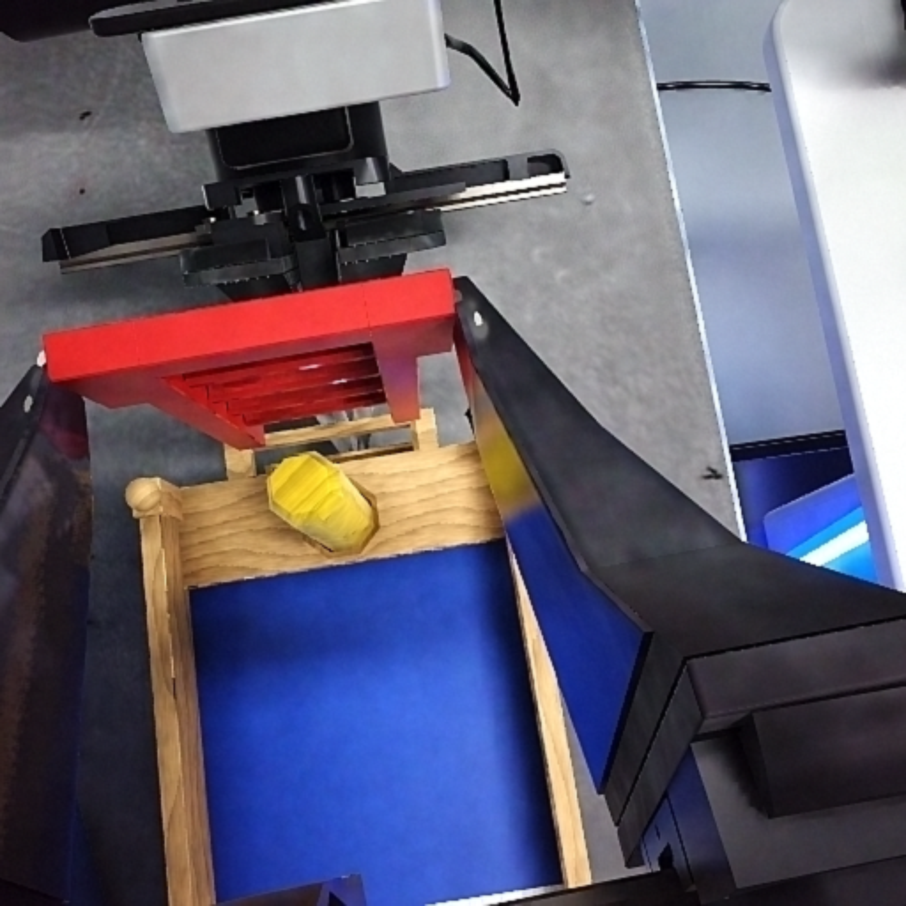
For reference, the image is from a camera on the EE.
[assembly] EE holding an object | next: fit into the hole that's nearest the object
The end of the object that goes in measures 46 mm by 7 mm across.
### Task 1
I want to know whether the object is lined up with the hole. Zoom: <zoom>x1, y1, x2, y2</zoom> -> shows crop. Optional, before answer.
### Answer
<zoom>110, 90, 630, 610</zoom>
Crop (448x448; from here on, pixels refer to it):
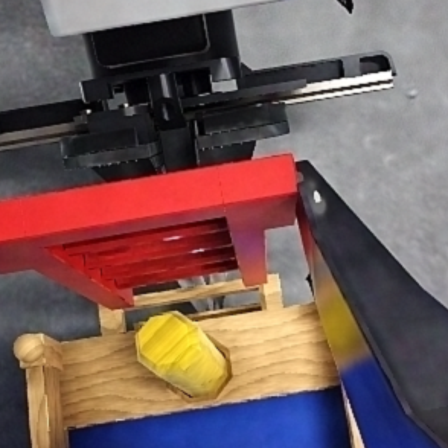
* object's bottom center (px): (189, 287)
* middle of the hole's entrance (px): (190, 307)
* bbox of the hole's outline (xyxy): [115, 282, 263, 330]
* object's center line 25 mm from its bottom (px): (179, 274)
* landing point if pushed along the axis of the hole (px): (205, 309)

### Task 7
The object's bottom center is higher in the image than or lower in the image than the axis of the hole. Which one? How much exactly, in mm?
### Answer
1 mm lower

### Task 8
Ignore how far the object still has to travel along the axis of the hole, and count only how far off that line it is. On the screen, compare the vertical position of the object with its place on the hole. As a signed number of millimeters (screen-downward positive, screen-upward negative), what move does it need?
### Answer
-1 mm

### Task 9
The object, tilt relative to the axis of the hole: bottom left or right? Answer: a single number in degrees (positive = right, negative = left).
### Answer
-4

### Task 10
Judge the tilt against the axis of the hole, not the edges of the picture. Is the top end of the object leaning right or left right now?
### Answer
Right

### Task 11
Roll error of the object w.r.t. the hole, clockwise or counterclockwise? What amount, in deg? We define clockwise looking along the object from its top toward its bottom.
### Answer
1° counterclockwise

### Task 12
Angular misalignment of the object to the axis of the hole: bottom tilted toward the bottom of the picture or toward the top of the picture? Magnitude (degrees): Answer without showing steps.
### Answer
6° up
